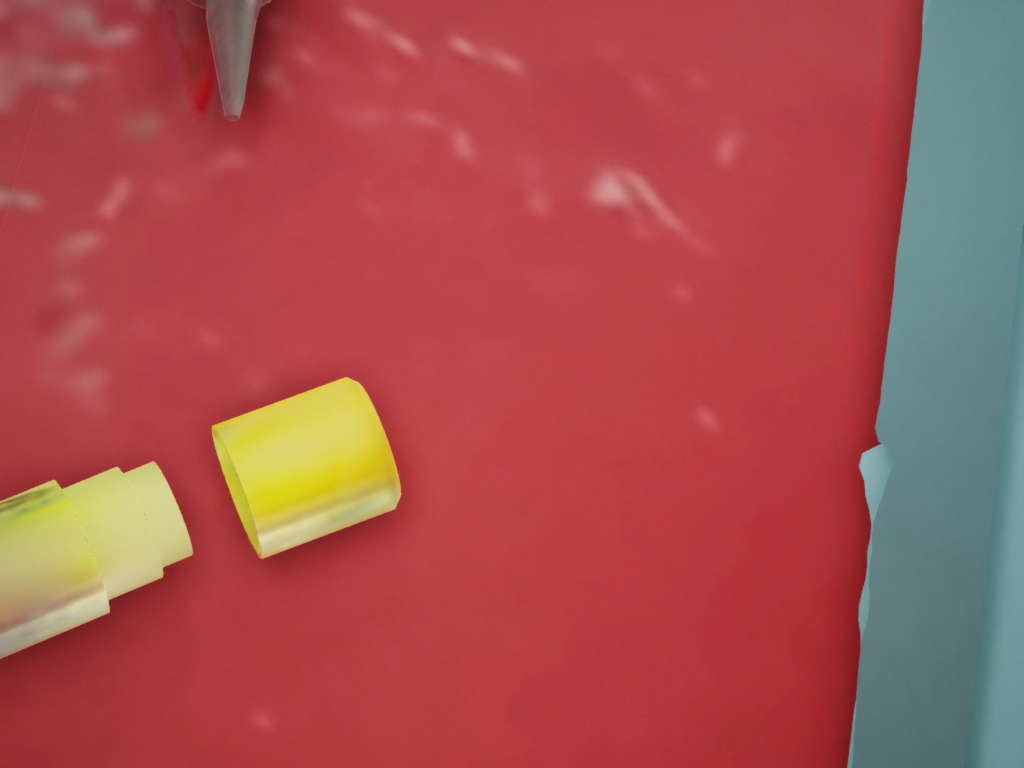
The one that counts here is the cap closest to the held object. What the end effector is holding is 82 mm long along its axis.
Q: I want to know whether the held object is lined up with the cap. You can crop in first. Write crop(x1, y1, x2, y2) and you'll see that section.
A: crop(0, 260, 370, 630)
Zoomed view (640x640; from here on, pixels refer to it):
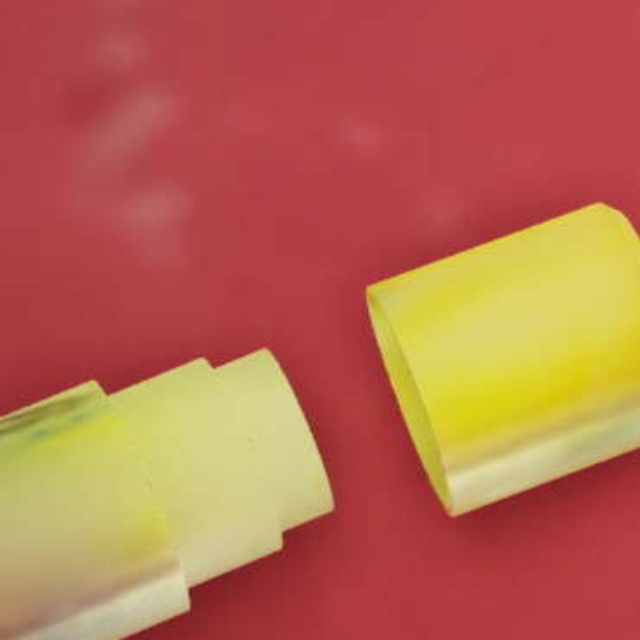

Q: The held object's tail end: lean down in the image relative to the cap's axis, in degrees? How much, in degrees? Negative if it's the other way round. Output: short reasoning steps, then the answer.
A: Leading end at (298, 429)
30 mm back along its center line: (10, 549)
If it were straight, that would be at (5, 537)
The difference has a component of 12.9 px down in the image
At about 10.39 px/mm, that's 12.9 / 10.39 = 1.2 mm
Its tail end leans asin(1.2 / 30) = 2° that way, so its leading end points up in the image
=> 2

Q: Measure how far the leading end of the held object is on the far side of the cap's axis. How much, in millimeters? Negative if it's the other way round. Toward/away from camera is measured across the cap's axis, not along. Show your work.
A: Leading end at (298, 429), cap at (410, 401)
Gap along the axis ≈ 11.3 mm
Pushed straight in, it lands at (407, 389)
Its miss has a component of 1.8 px closer to the camera
Scale that way ≈ 1.0 px/mm
Offset = 1.8 / 1.0 = 1.8 mm
=> -1.8

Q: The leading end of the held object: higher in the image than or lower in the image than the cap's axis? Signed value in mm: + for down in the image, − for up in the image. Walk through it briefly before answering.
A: Leading end at (298, 429), cap at (410, 401)
Gap along the axis ≈ 11.3 mm
Pushed straight in, it lands at (407, 389)
Its miss has a component of 12.8 px up in the image
Scale that way ≈ 10.2 px/mm
Offset = 12.8 / 10.2 = 1.3 mm
=> -1.3

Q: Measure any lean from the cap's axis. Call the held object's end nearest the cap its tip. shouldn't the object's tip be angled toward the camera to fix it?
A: yes

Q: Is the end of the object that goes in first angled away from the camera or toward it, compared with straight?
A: away
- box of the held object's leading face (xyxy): [263, 348, 333, 510]
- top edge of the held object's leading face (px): (264, 348)
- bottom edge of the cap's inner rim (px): (447, 503)
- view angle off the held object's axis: 83 degrees
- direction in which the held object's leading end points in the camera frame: [0.90, -0.37, 0.23]
